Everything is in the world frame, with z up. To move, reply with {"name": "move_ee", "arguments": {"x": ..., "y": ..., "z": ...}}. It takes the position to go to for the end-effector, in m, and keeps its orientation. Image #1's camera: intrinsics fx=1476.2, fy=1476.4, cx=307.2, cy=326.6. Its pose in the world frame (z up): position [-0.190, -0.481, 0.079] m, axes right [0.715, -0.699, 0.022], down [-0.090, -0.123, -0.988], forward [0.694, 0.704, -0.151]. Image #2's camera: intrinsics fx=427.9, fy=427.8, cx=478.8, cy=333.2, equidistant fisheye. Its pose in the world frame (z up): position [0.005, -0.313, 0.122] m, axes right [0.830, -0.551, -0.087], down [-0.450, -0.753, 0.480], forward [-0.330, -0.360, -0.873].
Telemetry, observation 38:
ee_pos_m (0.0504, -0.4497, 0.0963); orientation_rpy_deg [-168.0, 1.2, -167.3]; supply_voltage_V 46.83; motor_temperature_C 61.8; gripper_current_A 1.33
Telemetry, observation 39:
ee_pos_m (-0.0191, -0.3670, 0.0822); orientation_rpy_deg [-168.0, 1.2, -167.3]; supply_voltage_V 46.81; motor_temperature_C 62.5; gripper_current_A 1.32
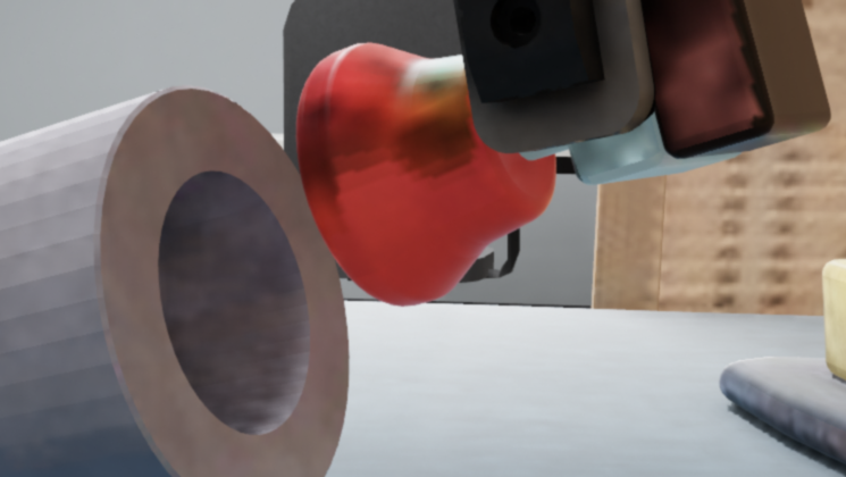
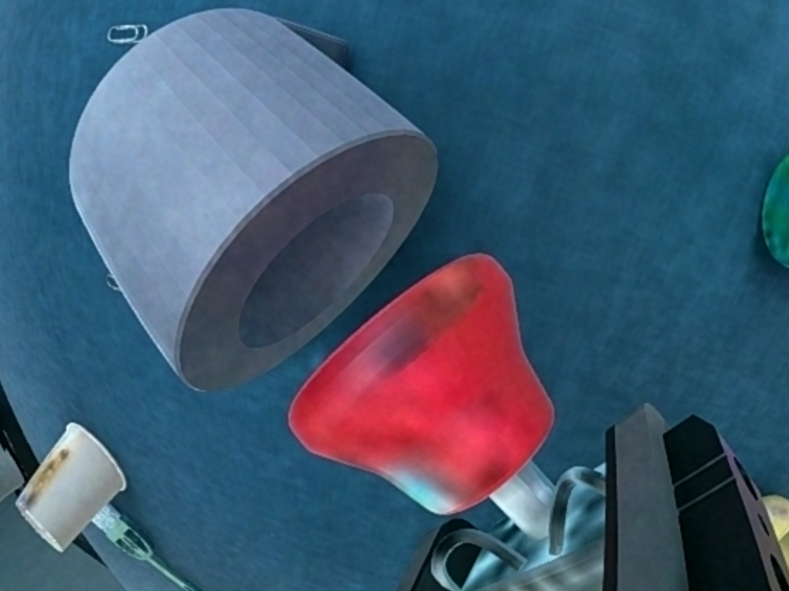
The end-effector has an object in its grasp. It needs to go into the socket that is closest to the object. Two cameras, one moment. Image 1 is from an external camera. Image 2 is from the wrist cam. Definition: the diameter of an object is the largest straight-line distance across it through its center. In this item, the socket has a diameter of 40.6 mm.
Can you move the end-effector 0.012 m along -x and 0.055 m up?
{"name": "move_ee", "arguments": {"x": -0.0311, "y": -0.3670, "z": 0.1372}}

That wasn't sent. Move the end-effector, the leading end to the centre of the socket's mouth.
{"name": "move_ee", "arguments": {"x": -0.0335, "y": -0.3543, "z": 0.0637}}

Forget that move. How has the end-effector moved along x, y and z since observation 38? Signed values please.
(-0.0695, 0.0827, -0.0141)
